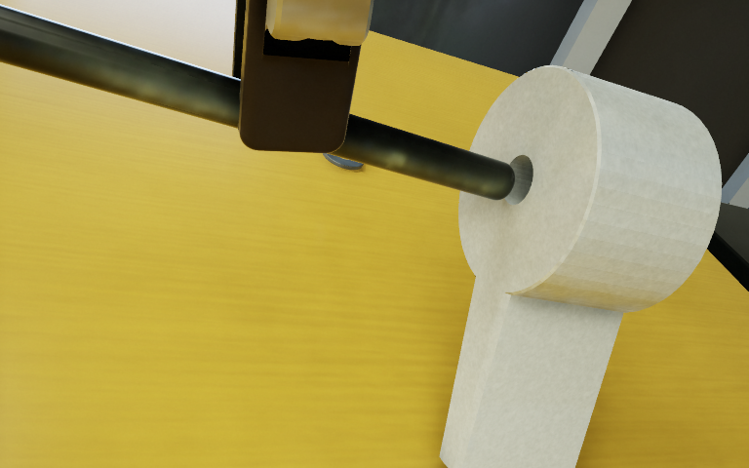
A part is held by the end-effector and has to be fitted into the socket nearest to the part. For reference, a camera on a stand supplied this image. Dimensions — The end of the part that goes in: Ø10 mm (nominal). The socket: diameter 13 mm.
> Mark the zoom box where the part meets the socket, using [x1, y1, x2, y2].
[370, 70, 560, 260]
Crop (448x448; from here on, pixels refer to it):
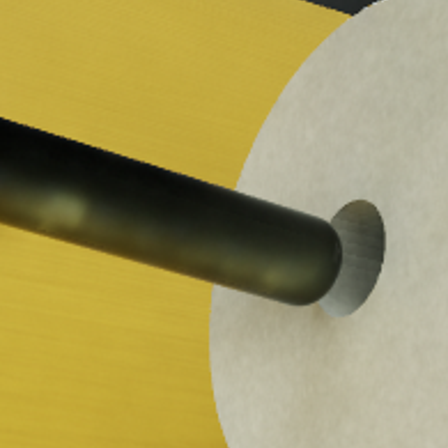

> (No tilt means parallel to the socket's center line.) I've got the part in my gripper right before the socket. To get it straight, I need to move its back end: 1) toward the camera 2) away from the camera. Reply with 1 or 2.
2

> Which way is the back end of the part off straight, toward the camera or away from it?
Toward the camera, by 3°.

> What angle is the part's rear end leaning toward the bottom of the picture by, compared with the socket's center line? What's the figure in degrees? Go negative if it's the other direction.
-3

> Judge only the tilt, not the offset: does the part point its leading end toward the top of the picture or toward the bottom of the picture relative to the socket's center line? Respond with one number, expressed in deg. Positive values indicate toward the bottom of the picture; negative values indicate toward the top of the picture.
+3
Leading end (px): [324, 267]
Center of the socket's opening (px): [348, 258]
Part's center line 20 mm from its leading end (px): [170, 221]
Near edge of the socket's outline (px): [382, 266]
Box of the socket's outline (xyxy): [313, 199, 385, 317]
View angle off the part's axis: 55°
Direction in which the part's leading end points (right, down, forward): [0.88, 0.20, 0.43]
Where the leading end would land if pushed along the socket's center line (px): [341, 271]
